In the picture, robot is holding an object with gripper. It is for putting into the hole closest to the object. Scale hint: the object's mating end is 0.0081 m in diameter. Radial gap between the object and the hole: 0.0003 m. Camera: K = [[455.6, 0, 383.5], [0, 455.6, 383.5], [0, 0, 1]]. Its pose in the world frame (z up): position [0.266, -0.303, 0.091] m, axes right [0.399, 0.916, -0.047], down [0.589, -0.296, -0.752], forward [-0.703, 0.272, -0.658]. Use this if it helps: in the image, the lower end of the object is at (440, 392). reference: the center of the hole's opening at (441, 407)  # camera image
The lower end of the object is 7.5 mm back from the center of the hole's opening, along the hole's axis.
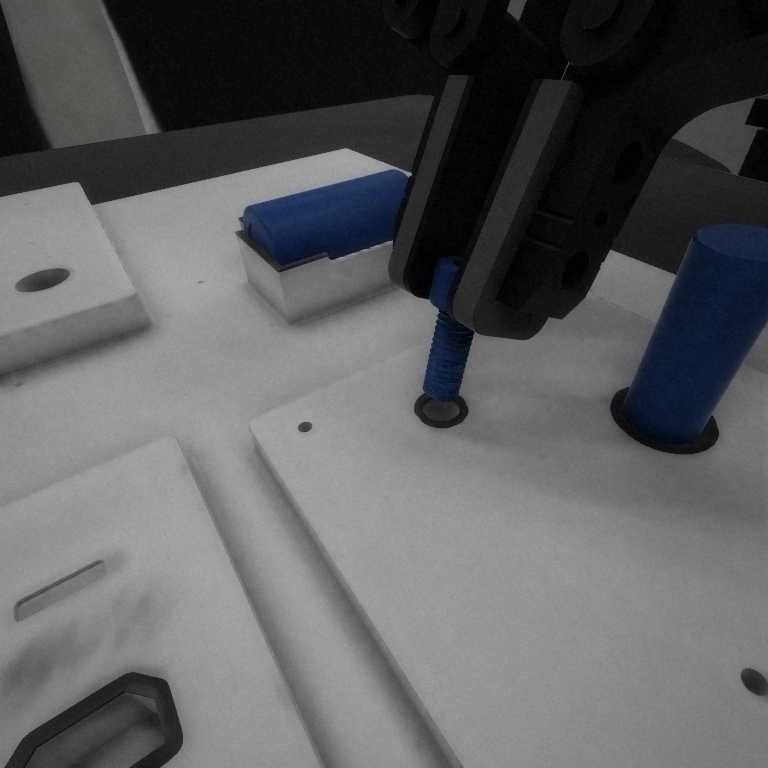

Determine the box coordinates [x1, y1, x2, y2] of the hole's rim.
[422, 395, 459, 421]
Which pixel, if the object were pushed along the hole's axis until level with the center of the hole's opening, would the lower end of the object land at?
(439, 416)
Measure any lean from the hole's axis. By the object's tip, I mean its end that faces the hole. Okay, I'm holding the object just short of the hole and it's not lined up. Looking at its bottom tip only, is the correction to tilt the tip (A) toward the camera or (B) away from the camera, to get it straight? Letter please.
B
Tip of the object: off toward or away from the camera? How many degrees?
Toward, 12°
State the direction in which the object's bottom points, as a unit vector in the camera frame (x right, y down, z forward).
[-0.13, 0.86, 0.50]
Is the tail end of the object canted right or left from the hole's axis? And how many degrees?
right, 9°
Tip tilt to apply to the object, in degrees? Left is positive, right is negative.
-9°
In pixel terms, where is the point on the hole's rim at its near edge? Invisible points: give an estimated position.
(440, 421)
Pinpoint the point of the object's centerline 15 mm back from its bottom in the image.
(454, 330)
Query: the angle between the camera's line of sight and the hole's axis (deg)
46°
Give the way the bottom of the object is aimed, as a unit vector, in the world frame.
[0.10, -0.23, -0.97]
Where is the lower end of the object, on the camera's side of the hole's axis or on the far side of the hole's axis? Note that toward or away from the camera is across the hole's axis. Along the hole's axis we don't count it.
camera's side
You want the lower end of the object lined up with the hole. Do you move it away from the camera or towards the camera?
away
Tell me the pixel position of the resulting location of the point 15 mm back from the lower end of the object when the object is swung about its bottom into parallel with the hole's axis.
(442, 336)
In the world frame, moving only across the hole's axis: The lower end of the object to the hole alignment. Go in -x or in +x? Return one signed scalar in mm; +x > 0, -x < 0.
-2
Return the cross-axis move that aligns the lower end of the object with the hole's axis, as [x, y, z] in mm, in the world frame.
[-2.2, 1.7, 0.0]
